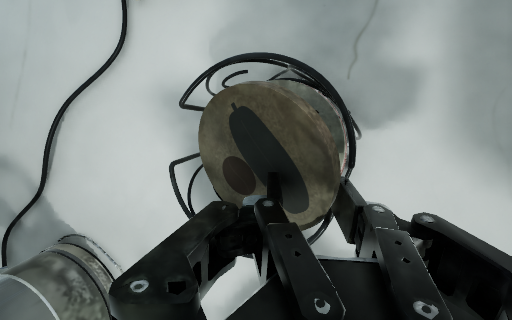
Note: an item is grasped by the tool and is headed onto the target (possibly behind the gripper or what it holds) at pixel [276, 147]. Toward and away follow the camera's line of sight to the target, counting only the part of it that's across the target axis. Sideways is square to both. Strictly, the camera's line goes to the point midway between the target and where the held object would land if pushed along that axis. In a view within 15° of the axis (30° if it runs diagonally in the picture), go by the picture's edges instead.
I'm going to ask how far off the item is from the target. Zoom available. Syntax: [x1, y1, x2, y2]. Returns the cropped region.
[150, 0, 420, 270]
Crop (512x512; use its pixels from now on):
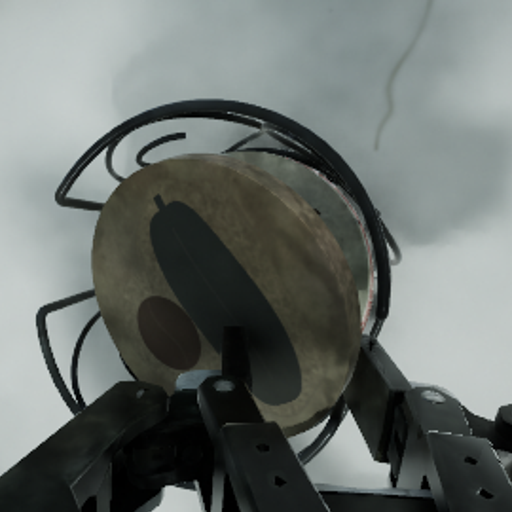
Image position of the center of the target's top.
(239, 279)
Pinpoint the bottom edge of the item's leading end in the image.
(290, 425)
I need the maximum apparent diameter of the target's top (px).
249 px
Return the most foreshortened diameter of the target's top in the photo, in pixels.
237 px
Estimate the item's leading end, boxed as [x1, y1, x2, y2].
[108, 153, 362, 427]
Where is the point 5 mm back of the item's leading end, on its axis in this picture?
(209, 308)
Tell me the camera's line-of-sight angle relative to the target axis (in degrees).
17 deg
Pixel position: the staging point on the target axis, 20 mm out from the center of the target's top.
(224, 285)
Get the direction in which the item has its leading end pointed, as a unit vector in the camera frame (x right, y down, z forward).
[0.56, -0.40, 0.72]
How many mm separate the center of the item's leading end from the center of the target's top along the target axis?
Unclear at this size: about 29 to 52 mm. A closer look would settle it.
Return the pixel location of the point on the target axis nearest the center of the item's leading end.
(210, 292)
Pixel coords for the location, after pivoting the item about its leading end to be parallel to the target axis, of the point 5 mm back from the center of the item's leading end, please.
(213, 305)
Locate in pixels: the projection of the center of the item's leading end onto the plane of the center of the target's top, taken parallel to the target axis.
(245, 287)
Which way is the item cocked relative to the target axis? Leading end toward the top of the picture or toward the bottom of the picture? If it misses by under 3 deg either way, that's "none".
up
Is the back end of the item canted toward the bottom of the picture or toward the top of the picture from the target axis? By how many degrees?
down, 6 deg
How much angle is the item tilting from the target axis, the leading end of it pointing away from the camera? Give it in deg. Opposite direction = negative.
-21
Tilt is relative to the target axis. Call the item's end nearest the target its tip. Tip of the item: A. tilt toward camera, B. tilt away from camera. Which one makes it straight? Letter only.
B
